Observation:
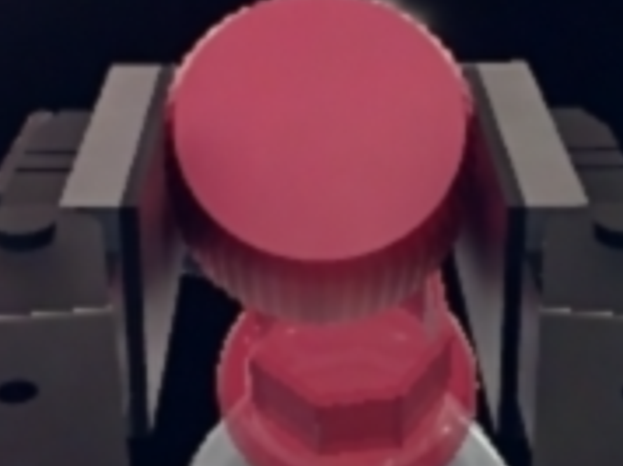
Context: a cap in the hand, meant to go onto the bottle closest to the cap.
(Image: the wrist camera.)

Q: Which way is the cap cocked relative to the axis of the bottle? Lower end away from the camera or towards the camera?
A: Away
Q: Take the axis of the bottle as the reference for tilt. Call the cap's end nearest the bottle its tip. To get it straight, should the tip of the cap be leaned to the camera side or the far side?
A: Lean it 15° to the camera side.
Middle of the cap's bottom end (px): (318, 180)
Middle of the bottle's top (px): (345, 310)
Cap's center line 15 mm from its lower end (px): (318, 124)
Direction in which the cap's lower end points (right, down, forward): [0.05, 0.41, 0.91]
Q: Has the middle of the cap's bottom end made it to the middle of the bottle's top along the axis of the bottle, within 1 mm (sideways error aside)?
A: No
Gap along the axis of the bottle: 24.8 mm
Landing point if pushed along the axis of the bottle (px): (323, 306)
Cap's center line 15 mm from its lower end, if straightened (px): (315, 87)
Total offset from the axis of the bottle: 2.5 mm
